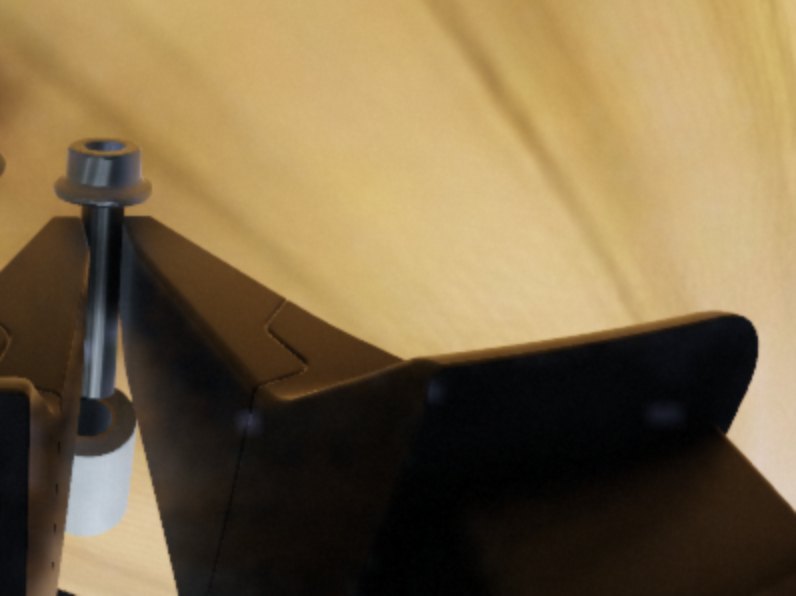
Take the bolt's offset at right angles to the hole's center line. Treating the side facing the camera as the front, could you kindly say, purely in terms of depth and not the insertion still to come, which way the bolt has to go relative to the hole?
Toward the front
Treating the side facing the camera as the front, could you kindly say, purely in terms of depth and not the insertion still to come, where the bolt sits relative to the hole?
Behind it
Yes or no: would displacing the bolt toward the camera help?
Yes
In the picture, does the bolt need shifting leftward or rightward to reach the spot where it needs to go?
It needs shifting leftward.
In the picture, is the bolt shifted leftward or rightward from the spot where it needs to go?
It's shifted rightward.
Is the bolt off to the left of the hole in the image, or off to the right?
It's off to the right.
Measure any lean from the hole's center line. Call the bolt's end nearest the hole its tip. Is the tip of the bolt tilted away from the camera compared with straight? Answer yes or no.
no
